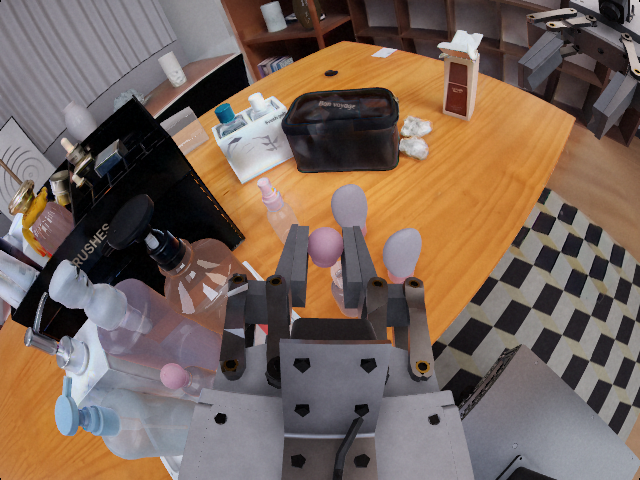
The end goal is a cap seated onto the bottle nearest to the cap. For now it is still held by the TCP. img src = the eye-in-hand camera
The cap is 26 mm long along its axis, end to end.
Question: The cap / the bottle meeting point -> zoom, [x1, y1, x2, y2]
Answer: [280, 220, 380, 320]
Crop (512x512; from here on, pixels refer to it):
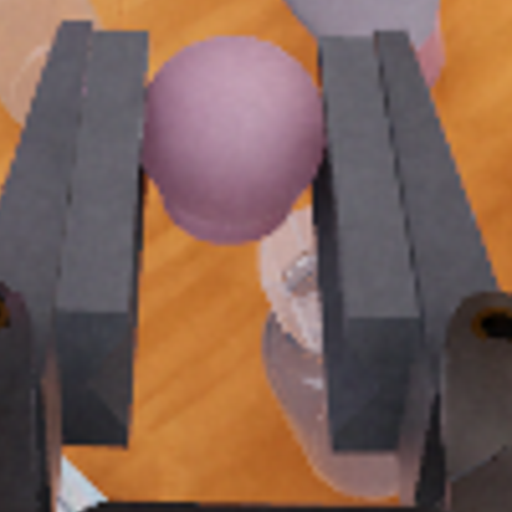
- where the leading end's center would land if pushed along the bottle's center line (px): (274, 296)
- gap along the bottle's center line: 35.9 mm
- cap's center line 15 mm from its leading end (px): (232, 120)
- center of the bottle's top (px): (310, 252)
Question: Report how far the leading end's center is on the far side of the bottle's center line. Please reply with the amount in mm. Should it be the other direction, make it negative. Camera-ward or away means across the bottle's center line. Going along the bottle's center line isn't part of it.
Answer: -5.1
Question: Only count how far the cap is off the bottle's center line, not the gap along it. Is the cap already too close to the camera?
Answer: Yes
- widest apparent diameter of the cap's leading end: 137 px
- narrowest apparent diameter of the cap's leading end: 107 px
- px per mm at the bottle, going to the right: 6.1
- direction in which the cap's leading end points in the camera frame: [-0.03, 0.66, 0.75]
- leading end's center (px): (227, 190)
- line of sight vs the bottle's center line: 28°
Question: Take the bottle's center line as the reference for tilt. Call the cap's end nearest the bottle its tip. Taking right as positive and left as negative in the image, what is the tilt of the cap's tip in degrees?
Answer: -16°
